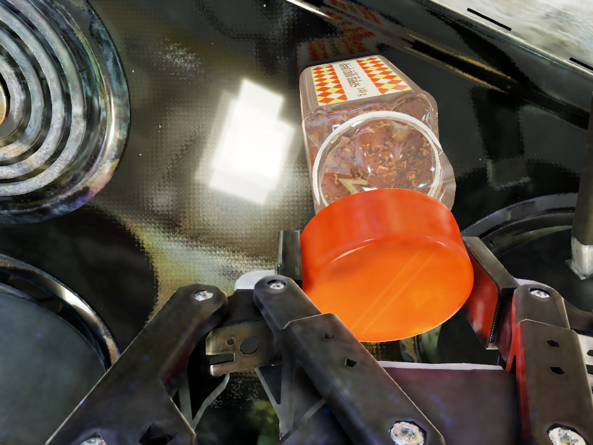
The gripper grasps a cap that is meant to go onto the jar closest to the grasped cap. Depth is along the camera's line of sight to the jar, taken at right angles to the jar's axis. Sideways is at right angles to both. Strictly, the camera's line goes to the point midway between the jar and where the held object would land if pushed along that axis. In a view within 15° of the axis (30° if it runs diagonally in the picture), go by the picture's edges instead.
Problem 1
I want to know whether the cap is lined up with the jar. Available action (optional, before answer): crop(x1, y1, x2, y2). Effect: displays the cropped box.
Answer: crop(230, 50, 560, 380)
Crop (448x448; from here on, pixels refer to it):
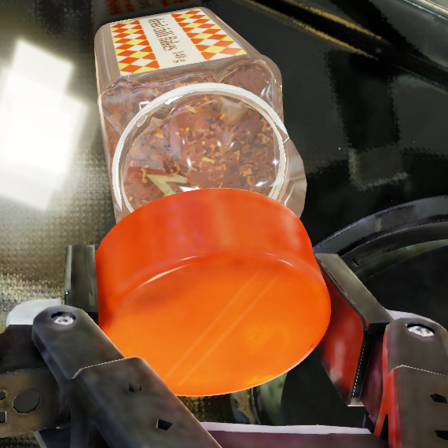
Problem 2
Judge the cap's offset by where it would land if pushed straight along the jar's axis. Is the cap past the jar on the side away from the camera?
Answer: Yes
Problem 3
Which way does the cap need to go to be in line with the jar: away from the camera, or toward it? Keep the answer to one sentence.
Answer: It needs to go toward the camera.
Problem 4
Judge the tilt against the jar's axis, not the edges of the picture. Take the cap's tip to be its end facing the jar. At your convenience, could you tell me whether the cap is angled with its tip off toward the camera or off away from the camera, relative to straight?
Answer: Toward
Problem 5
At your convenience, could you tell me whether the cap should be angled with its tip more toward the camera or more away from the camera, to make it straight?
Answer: Away
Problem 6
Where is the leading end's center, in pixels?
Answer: (199, 269)
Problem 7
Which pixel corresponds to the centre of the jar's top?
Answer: (214, 200)
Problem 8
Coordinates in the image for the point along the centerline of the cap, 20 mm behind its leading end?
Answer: (212, 330)
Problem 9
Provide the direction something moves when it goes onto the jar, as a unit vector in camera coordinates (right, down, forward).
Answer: [-0.01, -0.46, 0.89]
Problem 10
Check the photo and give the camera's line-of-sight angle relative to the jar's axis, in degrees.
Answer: 27 deg
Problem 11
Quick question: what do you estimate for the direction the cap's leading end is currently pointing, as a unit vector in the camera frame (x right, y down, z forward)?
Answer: [-0.03, -0.69, 0.73]
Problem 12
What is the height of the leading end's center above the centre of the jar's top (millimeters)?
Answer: 15.9 mm
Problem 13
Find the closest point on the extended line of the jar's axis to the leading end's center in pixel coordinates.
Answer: (225, 226)
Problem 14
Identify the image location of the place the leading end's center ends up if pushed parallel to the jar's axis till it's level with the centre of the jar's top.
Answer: (190, 240)
